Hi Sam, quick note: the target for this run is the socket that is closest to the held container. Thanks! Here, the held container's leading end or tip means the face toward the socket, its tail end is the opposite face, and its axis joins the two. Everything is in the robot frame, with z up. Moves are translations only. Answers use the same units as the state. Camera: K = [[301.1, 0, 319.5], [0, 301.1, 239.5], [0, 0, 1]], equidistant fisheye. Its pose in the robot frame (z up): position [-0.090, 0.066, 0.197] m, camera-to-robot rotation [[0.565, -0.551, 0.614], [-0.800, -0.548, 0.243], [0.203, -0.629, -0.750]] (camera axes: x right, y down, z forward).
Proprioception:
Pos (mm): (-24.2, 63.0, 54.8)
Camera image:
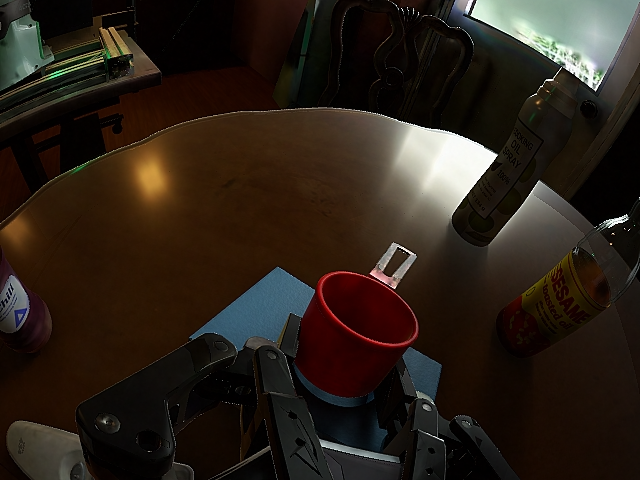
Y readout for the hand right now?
63.0 mm

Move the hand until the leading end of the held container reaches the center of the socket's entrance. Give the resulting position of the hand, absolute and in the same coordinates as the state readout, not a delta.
(-19.9, 59.9, 43.2)

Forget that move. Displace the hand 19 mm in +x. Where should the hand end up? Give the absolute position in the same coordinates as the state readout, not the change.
(-5.2, 63.0, 54.8)
